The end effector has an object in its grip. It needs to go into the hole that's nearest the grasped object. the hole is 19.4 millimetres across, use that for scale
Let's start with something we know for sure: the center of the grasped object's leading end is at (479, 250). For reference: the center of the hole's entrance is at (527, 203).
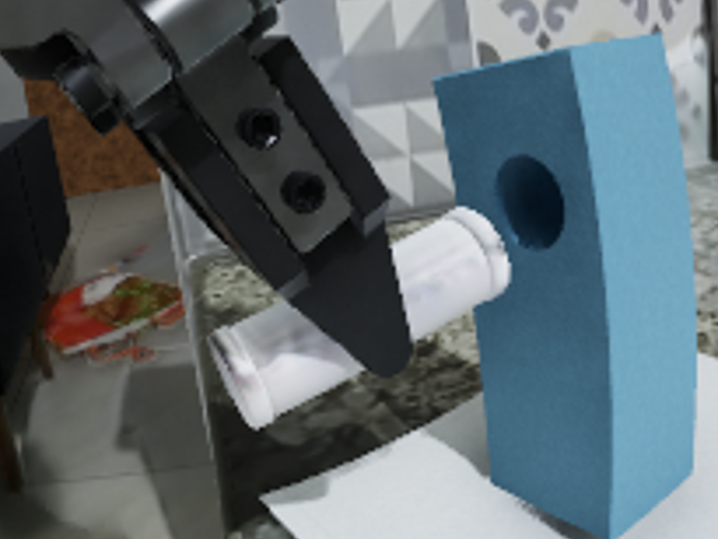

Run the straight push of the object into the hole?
No. Tilt the object's back end 8 degrees up in the image and 10 degrees closer to the camera, pivoting on its leading end. Move the object 5.2 mm up in the image and 3.5 mm closer to the camera. Then push it straight in.
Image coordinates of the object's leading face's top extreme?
(458, 206)
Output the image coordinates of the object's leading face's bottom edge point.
(499, 293)
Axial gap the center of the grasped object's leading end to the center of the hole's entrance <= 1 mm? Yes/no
No
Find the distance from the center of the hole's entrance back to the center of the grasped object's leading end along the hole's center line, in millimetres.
13.0 mm
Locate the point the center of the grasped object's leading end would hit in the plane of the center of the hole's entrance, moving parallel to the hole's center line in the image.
(525, 232)
